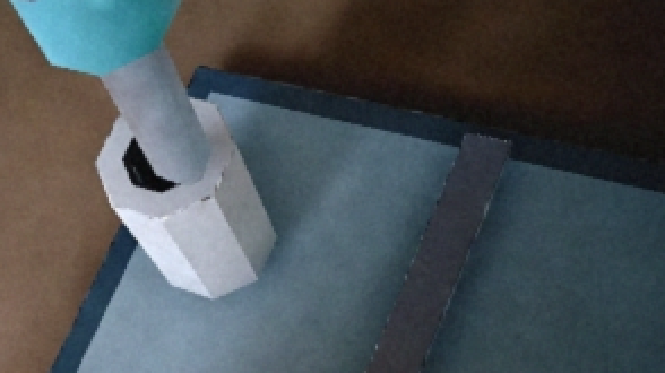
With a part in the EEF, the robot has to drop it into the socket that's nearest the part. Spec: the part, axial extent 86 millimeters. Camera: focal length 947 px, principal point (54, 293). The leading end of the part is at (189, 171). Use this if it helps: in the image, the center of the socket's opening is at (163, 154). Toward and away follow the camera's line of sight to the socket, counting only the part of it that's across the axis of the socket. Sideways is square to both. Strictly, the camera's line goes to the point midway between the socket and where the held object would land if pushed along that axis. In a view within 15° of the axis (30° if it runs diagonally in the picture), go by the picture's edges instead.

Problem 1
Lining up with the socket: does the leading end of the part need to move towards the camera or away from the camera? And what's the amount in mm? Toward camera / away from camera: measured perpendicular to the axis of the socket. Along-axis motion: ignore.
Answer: Away, 7.0 mm
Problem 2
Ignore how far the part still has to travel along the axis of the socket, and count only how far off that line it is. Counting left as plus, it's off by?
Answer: -2.2 mm
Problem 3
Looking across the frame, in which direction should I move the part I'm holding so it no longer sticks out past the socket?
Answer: To the left.
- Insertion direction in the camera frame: [0.38, 0.35, 0.86]
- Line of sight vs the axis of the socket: 33 degrees
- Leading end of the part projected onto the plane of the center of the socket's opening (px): (193, 179)
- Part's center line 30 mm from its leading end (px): (134, 62)
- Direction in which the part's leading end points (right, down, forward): [0.36, 0.35, 0.86]
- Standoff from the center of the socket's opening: 2.7 mm
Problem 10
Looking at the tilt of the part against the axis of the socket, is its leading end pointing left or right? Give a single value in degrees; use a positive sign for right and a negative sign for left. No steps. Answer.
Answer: -1
